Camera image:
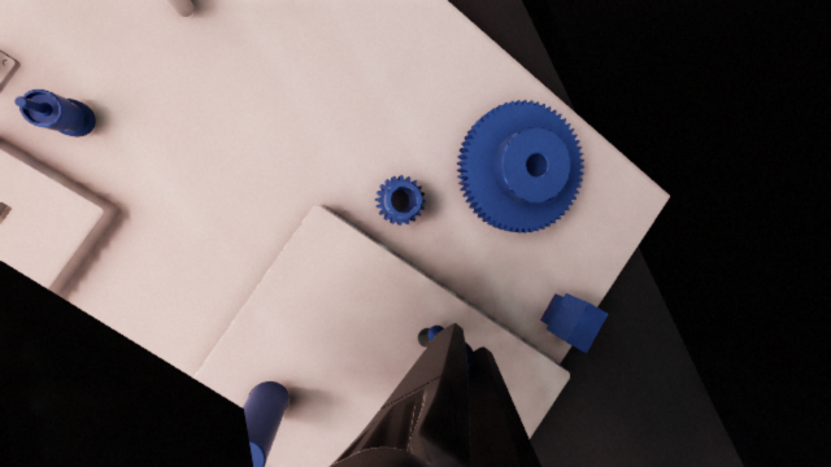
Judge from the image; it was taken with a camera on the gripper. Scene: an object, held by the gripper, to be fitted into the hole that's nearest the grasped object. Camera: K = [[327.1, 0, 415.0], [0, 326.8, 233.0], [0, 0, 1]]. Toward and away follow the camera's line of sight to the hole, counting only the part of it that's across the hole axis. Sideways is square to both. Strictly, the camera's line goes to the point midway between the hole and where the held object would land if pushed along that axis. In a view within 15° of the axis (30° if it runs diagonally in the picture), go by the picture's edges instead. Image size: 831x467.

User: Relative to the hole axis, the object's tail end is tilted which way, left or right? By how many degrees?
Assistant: Can't tell exactly from this view: probably between 11° left and 27° right. A closer look or another angle would help.
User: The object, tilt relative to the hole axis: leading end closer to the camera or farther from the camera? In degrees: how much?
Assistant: Hard to tell from this view: somewhere between 16° closer and 23° farther. I'd look again from closer, or from another side.
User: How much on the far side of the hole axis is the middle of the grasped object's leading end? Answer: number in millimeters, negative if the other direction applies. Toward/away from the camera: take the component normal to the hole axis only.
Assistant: -0.4
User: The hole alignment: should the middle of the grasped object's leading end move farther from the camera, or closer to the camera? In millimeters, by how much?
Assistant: 0.4 mm farther
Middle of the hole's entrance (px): (427, 337)
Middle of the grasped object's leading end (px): (436, 333)
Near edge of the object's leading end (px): (431, 325)
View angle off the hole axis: 25°
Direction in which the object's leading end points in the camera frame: [-0.23, -0.04, 0.97]
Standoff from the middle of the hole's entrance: 1.5 mm
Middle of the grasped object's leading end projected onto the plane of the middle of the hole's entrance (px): (435, 332)
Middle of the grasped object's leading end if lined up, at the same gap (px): (428, 338)
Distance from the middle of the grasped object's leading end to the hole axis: 4.2 mm
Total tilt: 5°
